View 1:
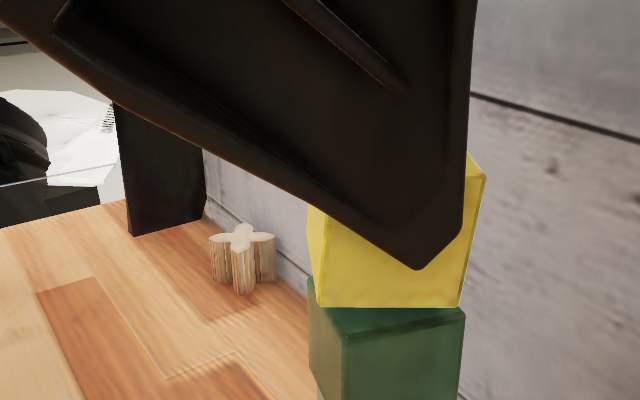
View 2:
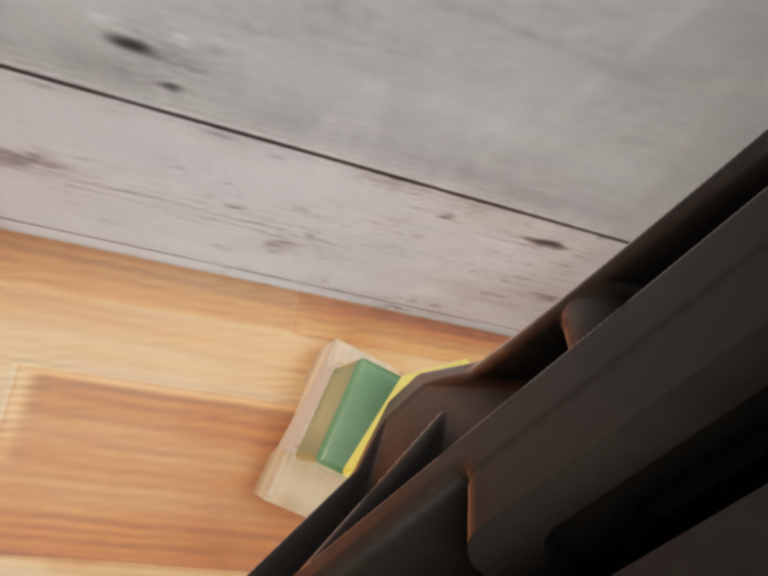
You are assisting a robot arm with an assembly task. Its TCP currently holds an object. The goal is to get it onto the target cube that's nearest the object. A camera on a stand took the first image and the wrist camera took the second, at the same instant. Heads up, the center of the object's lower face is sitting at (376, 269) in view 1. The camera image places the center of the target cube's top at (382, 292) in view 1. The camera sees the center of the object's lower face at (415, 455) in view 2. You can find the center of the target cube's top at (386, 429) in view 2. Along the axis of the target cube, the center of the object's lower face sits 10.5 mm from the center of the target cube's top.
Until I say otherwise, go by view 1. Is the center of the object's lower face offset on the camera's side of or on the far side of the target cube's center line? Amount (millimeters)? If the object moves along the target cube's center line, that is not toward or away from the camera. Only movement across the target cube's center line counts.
Camera's side, 7.1 mm

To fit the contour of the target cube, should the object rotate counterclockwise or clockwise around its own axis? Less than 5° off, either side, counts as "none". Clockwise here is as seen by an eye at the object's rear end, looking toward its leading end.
Counterclockwise

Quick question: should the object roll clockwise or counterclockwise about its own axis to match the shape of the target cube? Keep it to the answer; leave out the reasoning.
Counterclockwise

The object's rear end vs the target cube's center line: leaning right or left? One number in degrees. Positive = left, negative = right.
-6

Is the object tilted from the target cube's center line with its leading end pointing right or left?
Left

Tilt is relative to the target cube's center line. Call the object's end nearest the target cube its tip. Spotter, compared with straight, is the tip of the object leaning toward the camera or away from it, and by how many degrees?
Away from the camera, 2°

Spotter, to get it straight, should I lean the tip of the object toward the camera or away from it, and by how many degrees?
Toward the camera, 2°
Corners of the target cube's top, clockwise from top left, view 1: (305, 273), (414, 254), (469, 314), (342, 340)
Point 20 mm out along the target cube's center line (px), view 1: (384, 216)
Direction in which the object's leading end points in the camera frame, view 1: [-0.08, 0.89, 0.45]
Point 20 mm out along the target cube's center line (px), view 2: (415, 429)
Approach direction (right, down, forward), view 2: [-0.33, 0.22, 0.92]
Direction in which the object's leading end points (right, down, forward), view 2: [-0.42, 0.25, 0.87]
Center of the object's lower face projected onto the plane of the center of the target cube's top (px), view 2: (400, 453)
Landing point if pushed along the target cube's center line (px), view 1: (376, 309)

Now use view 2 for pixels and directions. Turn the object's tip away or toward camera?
away
